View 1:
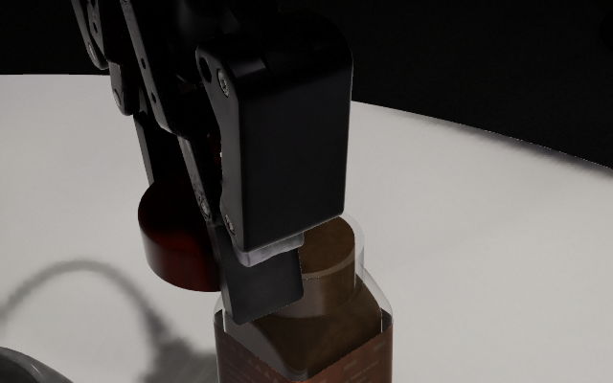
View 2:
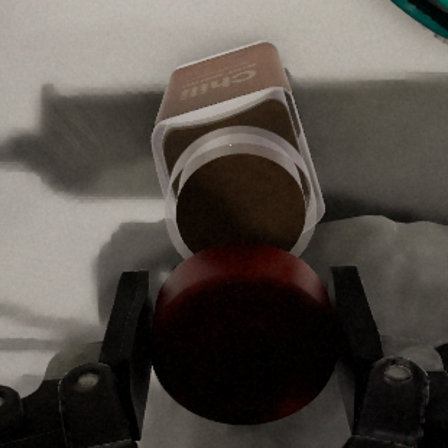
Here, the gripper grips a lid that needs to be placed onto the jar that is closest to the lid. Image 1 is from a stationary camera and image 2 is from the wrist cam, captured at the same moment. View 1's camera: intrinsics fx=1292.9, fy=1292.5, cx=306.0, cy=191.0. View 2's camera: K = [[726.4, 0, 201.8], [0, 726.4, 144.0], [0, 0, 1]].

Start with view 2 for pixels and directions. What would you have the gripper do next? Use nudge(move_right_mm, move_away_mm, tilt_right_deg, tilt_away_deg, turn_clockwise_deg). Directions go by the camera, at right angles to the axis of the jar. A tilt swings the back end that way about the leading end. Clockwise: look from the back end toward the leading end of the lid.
nudge(0.4, -24.6, 0, -4, 0)
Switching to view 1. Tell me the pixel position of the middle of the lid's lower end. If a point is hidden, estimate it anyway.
[221, 241]
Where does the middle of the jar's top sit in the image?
[300, 238]
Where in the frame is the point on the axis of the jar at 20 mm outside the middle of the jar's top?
[298, 183]
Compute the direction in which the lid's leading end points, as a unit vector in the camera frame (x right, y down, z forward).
[0.10, 0.80, 0.60]
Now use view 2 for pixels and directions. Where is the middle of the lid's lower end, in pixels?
[242, 317]
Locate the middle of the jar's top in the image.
[240, 214]
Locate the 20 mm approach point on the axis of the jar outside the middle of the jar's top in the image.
[241, 251]
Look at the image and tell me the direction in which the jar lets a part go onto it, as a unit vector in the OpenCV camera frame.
[0.04, -0.31, 0.95]
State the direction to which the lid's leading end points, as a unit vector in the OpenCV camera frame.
[0.04, -0.39, 0.92]
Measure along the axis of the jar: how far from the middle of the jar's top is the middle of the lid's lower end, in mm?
8 mm
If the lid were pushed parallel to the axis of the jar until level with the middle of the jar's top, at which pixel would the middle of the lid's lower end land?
[241, 301]
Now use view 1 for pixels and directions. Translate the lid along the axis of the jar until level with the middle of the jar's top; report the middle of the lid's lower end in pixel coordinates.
[223, 262]
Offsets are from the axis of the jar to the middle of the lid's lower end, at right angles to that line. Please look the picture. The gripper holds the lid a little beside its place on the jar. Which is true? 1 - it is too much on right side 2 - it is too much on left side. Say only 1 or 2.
2
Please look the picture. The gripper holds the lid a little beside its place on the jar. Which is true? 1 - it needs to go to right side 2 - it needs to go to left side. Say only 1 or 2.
1
